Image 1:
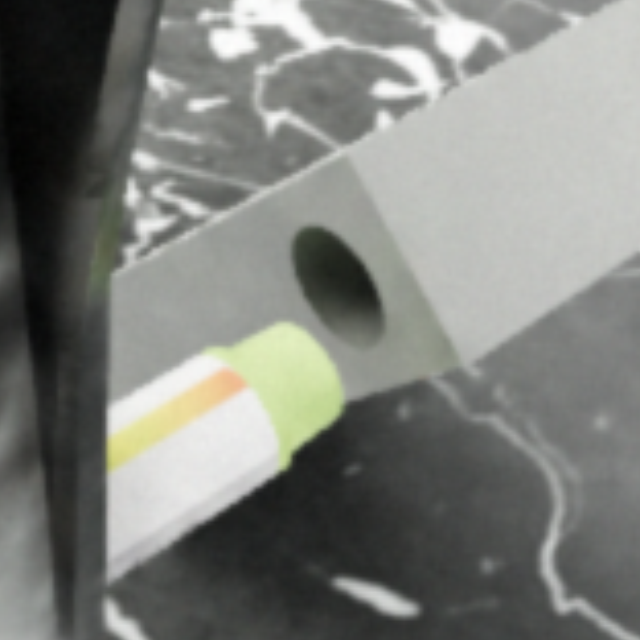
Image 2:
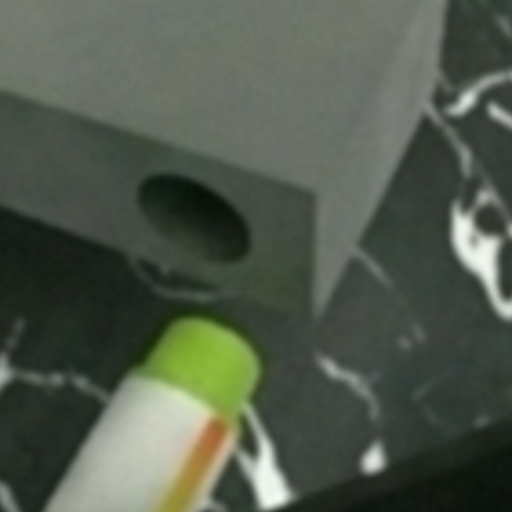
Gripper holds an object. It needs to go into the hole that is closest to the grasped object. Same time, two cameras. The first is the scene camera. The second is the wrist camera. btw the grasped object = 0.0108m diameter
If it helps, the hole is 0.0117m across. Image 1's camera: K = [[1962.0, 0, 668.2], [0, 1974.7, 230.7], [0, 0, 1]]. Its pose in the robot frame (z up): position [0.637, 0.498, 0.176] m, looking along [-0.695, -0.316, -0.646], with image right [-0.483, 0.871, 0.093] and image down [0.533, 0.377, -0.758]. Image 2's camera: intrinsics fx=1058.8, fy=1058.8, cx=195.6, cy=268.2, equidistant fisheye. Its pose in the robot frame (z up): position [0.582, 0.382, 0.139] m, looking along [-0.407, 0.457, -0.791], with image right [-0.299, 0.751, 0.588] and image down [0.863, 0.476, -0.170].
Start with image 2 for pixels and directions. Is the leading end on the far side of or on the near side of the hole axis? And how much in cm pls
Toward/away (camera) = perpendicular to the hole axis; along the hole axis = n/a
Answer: far side, 0.1 cm
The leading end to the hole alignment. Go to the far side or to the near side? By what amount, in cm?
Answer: near side, 0.1 cm
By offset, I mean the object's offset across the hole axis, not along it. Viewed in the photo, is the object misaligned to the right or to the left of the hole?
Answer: Right
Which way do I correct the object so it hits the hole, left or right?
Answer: left
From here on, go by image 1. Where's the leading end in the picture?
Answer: (308, 370)
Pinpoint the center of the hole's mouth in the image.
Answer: (337, 288)
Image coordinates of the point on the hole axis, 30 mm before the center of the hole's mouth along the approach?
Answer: (32, 471)
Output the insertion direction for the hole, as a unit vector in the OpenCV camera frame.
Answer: [0.66, -0.44, 0.61]
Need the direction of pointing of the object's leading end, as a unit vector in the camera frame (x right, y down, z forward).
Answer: [0.66, -0.43, 0.62]
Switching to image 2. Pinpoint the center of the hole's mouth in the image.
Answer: (193, 220)
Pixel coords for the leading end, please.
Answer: (215, 348)
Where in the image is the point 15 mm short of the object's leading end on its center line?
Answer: (135, 490)
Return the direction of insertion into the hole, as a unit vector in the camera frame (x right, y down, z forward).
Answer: [0.45, -0.74, 0.50]
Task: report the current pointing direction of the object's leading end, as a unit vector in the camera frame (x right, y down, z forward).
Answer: [0.45, -0.74, 0.50]
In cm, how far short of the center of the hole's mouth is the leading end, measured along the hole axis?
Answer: 0.9 cm
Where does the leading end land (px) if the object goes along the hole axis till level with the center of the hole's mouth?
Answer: (261, 269)
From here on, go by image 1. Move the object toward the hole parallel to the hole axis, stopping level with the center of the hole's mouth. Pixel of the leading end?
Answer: (397, 314)
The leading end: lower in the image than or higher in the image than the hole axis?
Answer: lower
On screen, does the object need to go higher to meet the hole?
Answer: Yes
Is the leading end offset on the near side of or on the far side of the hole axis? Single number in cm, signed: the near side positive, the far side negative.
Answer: 0.6
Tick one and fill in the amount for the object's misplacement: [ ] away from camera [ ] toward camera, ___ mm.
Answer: Toward camera, 6 mm
